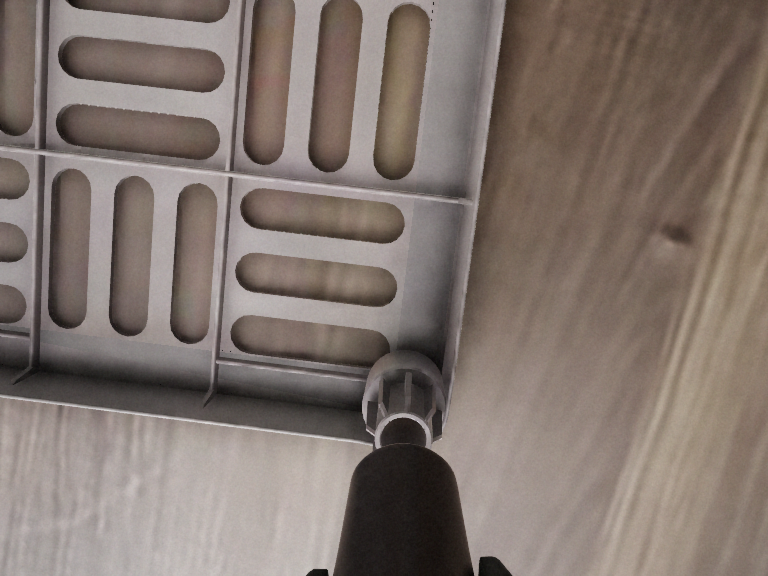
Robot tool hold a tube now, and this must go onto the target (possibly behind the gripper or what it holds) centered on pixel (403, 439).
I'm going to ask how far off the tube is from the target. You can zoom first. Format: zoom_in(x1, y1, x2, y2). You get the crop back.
zoom_in(250, 296, 530, 576)
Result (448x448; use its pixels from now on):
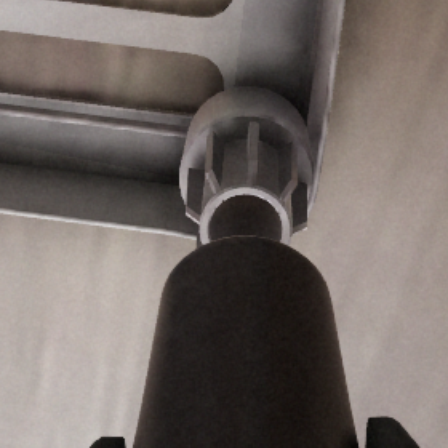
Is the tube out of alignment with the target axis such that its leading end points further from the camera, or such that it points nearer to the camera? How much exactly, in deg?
13 degrees nearer
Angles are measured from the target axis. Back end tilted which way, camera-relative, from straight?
Away from the camera.
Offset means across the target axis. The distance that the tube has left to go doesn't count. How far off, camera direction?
2.1 mm too far from the camera.
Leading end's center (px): [245, 301]
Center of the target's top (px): [244, 229]
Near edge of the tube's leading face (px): [247, 230]
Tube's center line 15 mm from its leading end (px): [245, 386]
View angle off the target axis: 23 degrees
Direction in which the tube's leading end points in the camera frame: [0.03, -0.36, 0.93]
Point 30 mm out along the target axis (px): [243, 328]
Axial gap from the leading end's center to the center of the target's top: 18.8 mm
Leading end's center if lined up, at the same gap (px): [243, 286]
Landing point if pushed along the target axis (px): [246, 242]
